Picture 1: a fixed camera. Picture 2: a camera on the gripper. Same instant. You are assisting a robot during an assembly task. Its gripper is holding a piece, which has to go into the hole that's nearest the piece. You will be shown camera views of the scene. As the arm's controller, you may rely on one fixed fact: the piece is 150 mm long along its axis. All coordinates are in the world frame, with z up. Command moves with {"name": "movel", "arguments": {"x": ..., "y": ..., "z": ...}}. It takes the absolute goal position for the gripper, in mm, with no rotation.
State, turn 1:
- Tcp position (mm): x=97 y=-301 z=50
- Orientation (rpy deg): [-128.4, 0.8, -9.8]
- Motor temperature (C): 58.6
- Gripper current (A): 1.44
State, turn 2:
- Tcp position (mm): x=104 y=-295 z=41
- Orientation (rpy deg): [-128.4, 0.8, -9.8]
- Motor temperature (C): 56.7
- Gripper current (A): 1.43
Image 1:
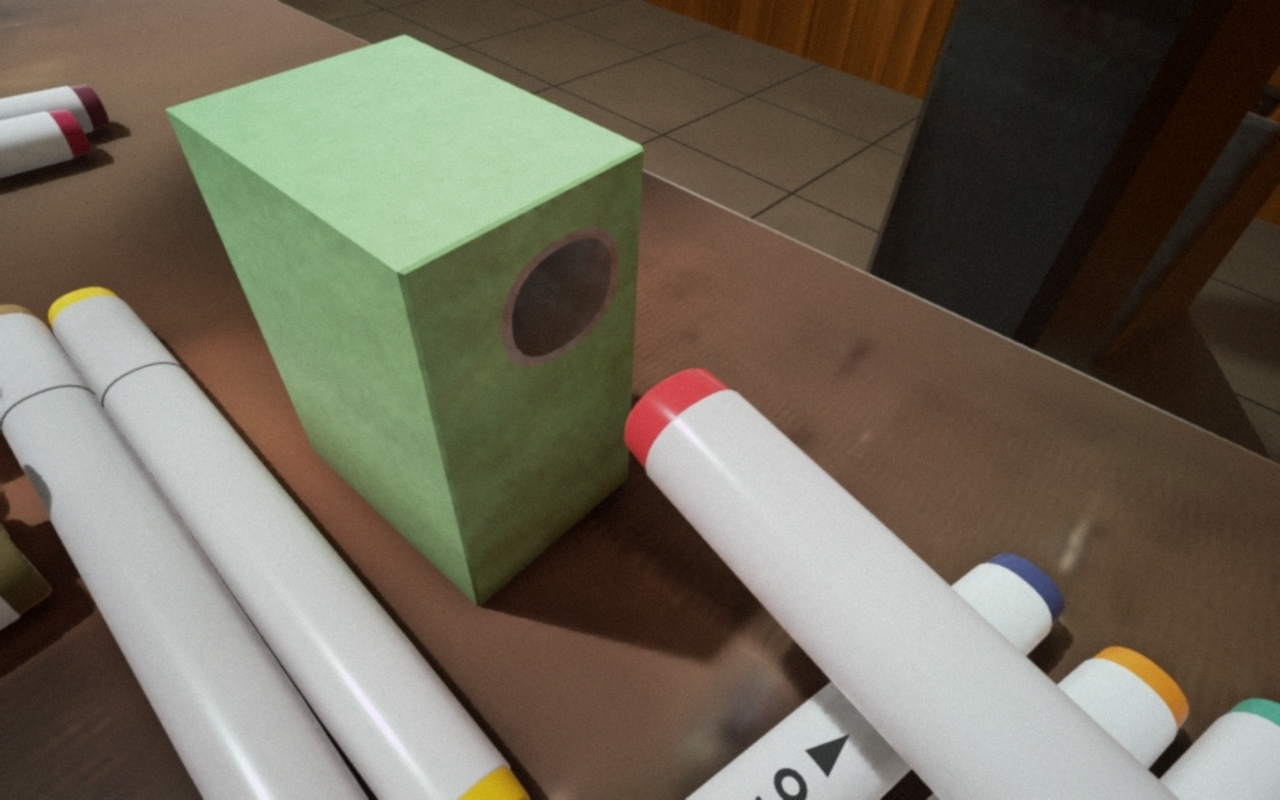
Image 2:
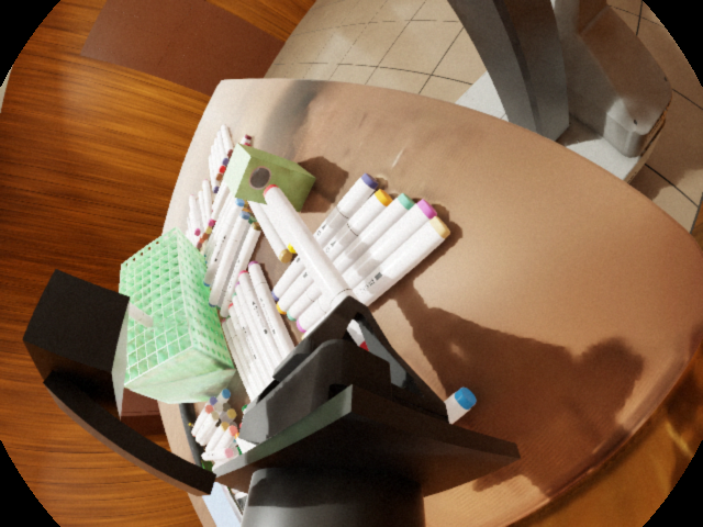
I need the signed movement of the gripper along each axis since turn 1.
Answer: x=7 y=6 z=-9
